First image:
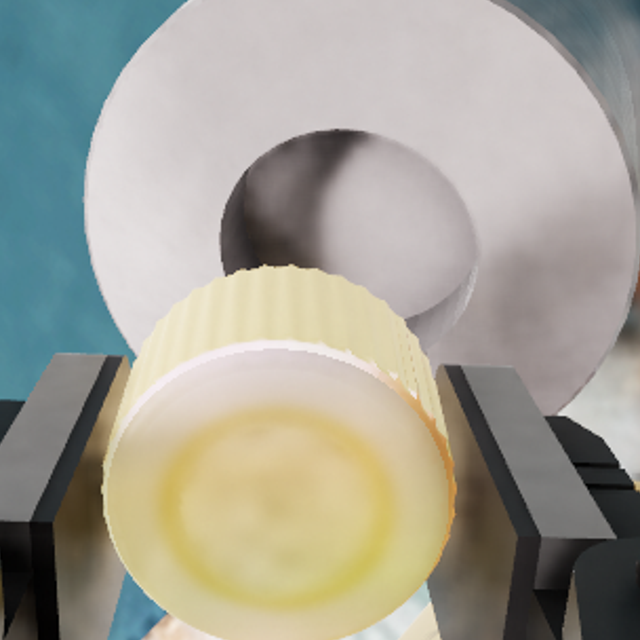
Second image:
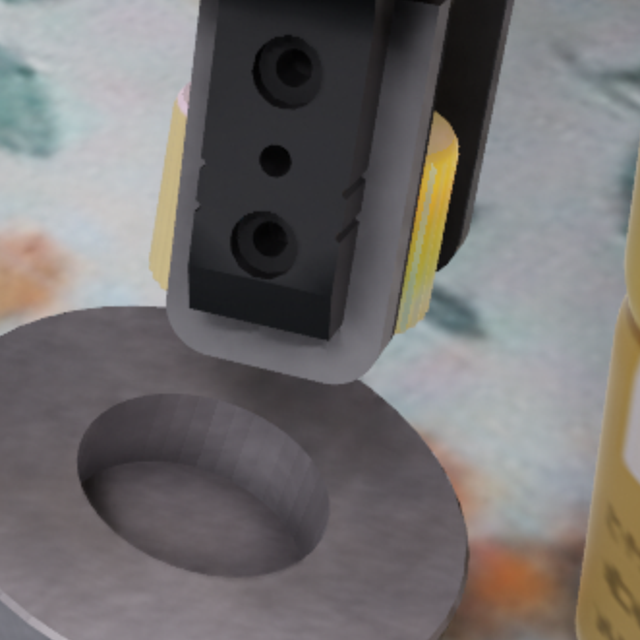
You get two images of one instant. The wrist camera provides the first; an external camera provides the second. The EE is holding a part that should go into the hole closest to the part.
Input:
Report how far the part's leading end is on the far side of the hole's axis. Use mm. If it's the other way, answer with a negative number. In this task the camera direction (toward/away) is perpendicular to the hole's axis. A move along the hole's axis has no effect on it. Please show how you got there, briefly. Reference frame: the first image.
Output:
The first image: leading end at [281, 414], hole at [345, 257]
The second image: leading end at [287, 283], hole at [204, 481]
Let g be the gap along the axis, d the offset away from the first image's camera, and s the offset to the right in the first image
s ≈ -0.1 mm
In the first image it looks 16.5 mm out along the axis: 0.47 g + 0.88 d = 16.5
In the second image it looks 23.2 mm out along the axis: 0.75 g - 0.29 d + 0.59 s = 23.2
Solving: g = 31.7 mm, d = 1.8 mm
Answer: 1.8

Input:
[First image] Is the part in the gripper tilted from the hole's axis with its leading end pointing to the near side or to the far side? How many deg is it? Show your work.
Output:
Leading end at [281, 414]
10 mm back along its center line: [278, 460]
If it were straight, that would be at [256, 474]
The difference has a component of 19.3 px to the near side
At about 8.38 px/mm, that's 19.3 / 8.38 = 2.3 mm
Its tail end leans asin(2.3 / 10) = 13° that way, so its leading end points to the far side
Answer: Far side, 13°

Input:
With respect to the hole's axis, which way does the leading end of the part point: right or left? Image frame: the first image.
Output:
Left
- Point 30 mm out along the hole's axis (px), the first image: [291, 392]
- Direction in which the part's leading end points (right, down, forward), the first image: [0.06, -0.45, 0.89]
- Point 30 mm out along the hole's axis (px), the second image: [272, 286]
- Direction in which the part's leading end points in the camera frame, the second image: [-0.13, 0.86, 0.49]
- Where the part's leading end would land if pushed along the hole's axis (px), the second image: [215, 489]
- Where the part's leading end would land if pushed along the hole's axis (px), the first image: [339, 269]

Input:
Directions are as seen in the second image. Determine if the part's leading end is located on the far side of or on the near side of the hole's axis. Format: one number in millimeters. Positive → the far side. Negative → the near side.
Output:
-0.9

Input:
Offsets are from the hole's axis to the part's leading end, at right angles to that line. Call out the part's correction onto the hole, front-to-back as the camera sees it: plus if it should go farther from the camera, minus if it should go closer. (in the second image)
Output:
+0.9 mm
